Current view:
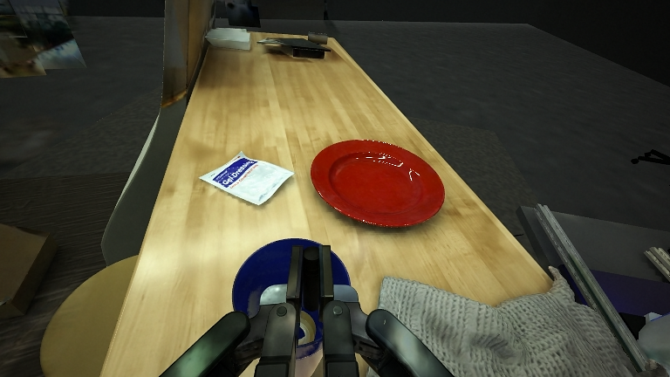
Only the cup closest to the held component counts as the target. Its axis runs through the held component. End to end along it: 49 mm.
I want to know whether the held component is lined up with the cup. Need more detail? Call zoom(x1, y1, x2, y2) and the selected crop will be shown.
zoom(200, 97, 480, 377)
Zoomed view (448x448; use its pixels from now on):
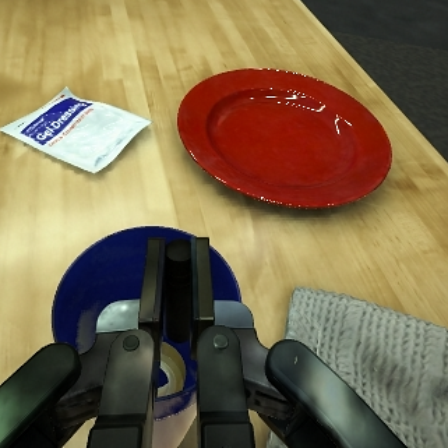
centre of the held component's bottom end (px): (179, 330)
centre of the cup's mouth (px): (150, 299)
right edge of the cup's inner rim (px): (239, 304)
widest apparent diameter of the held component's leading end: 29 px
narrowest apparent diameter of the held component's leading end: 26 px
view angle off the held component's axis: 33 degrees
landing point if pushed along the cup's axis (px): (177, 343)

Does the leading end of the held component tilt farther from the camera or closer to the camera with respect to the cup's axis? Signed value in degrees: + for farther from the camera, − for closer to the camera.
-8

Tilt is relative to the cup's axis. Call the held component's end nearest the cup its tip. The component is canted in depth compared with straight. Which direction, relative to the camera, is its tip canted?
Toward the camera

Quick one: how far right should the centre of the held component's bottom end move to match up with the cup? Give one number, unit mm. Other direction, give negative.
-13.9

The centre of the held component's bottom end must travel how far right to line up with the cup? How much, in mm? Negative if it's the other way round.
-13.9

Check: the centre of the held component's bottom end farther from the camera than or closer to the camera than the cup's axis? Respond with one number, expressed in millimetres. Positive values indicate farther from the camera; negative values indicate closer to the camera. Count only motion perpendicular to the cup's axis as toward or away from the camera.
-19.8

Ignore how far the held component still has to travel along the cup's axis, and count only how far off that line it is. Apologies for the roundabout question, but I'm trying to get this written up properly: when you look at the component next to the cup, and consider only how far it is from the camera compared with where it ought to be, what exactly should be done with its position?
Move it farther from the camera

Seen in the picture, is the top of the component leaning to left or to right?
left

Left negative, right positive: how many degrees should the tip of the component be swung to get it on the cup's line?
-4°
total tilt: 8 degrees
